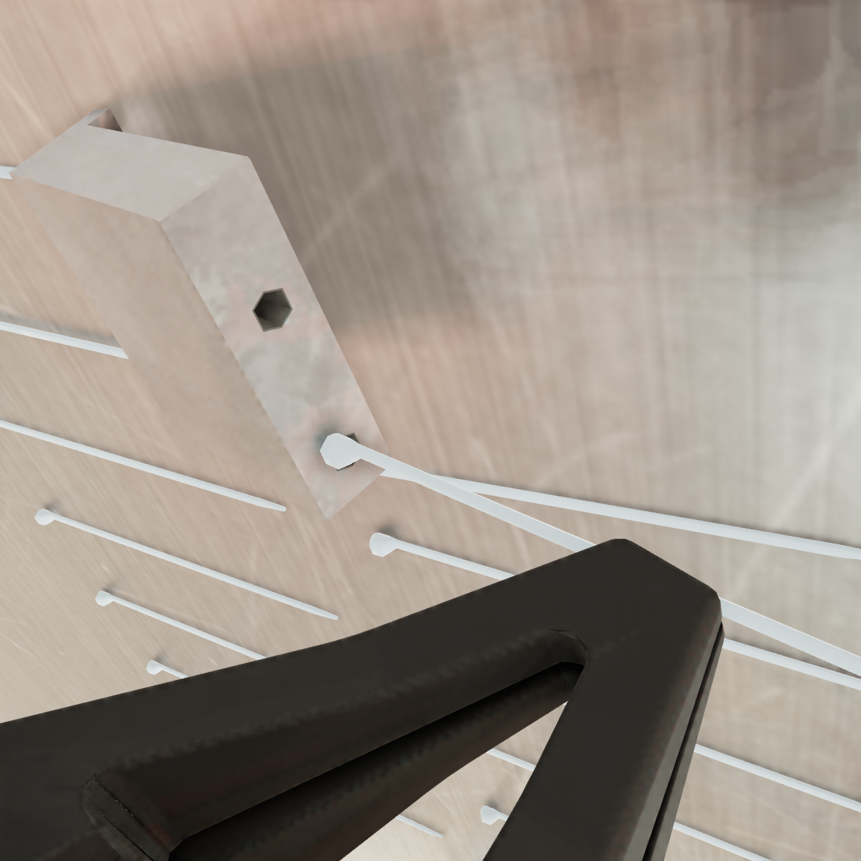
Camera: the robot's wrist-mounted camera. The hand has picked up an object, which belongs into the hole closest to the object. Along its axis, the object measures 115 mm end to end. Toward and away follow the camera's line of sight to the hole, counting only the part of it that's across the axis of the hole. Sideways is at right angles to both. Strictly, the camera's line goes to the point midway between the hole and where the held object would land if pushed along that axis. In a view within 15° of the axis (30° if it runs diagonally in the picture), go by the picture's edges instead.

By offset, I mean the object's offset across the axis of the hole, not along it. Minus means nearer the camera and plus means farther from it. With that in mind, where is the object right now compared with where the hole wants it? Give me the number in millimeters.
-4.4 mm
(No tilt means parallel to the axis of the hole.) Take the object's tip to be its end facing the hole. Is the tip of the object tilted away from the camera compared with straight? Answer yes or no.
no
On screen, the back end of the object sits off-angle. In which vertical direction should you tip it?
Down
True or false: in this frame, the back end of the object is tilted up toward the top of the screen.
True
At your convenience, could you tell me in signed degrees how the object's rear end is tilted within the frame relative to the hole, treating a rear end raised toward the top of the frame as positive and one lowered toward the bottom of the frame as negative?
+3°
